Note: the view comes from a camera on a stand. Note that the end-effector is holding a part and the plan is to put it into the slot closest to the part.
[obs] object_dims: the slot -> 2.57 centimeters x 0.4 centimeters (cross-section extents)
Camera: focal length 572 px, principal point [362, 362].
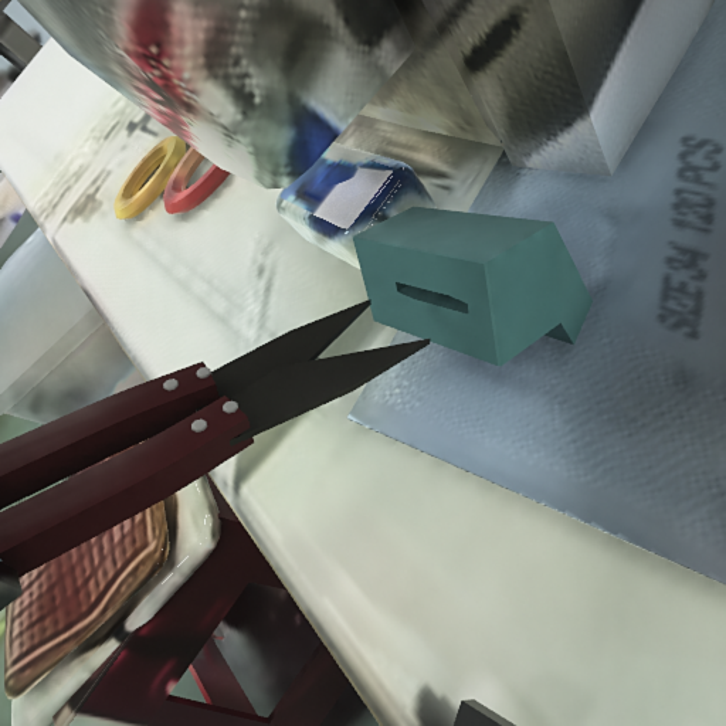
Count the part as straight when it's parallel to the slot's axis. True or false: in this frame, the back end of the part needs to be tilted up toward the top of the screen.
False
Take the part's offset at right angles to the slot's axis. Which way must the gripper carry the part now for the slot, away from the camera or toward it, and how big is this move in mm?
Away from the camera, 4.1 mm.
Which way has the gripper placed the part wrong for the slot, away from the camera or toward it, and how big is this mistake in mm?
Toward the camera, 4.1 mm.
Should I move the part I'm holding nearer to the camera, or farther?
I should move it farther.
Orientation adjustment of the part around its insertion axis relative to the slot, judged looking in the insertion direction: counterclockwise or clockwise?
counterclockwise
